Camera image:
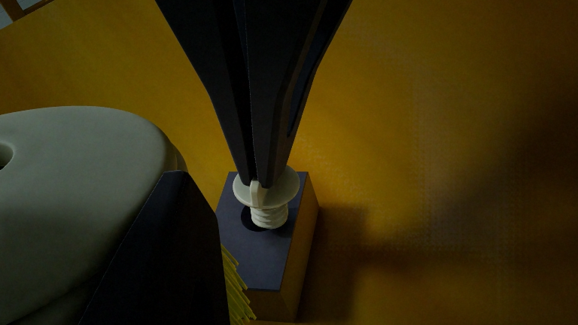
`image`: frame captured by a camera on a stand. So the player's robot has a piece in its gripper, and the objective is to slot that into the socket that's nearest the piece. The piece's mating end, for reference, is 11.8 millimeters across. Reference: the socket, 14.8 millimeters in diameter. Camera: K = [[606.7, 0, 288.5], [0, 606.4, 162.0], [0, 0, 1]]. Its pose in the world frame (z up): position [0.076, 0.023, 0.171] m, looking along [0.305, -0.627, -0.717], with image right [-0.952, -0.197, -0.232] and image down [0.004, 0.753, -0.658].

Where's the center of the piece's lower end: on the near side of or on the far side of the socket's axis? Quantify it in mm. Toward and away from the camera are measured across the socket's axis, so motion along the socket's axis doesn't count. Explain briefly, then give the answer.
Leading end at (269, 217), socket at (262, 212)
Gap along the axis ≈ 2.8 mm
Pushed straight in, it lands at (272, 223)
Its miss has a component of 13.0 px to the near side
Scale that way ≈ 2.36 px/mm
Offset = 13.0 / 2.36 = 5.5 mm
Answer: 5.5 mm to the near side

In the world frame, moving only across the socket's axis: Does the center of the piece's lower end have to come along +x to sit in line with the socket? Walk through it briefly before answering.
Move right ≈ -1.5 mm, along [-0.85, -0.52, 0.00]
Move to the far side ≈ 5.5 mm, along [0.52, -0.85, 0.00]
x: -1.5 × -0.85 + 5.5 × 0.52 = 4.1 mm
Answer: yes

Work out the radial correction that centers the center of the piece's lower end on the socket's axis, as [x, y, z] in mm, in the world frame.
[4.2, -3.9, 0.0]

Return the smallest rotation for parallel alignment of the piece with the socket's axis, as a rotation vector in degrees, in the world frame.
[-8, 8, 0]

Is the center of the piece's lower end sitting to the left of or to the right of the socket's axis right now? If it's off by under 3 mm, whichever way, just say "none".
none

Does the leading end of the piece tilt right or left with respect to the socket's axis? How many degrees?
11 degrees left

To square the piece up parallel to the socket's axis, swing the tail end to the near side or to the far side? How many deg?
2 degrees to the near side
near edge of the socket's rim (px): (269, 229)
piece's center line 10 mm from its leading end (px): (267, 195)
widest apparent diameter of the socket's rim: 45 px
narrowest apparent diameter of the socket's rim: 34 px
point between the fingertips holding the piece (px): (263, 180)
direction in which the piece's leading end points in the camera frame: [0.06, 0.75, 0.66]
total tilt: 11 degrees
